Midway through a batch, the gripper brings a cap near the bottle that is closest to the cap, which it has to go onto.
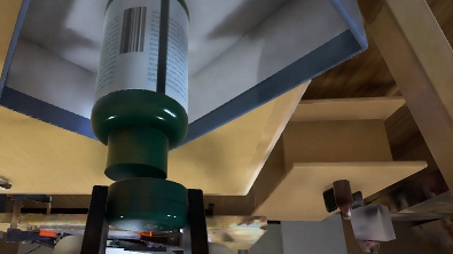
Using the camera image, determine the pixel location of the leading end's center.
(148, 190)
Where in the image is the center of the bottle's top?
(135, 175)
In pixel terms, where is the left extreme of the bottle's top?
(104, 173)
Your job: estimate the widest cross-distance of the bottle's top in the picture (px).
63
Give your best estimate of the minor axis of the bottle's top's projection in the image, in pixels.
22
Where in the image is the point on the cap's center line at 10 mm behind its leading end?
(147, 209)
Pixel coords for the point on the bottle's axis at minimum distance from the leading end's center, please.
(134, 187)
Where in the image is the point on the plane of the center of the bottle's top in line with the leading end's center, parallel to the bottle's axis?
(148, 178)
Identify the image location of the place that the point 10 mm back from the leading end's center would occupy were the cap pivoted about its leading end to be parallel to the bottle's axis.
(146, 209)
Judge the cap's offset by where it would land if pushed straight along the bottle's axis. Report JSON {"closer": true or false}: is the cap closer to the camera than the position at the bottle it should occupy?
{"closer": false}
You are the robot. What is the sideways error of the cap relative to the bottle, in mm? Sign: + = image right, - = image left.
+6.5 mm
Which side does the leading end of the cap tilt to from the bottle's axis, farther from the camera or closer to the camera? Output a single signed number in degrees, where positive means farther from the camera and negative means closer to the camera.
-1
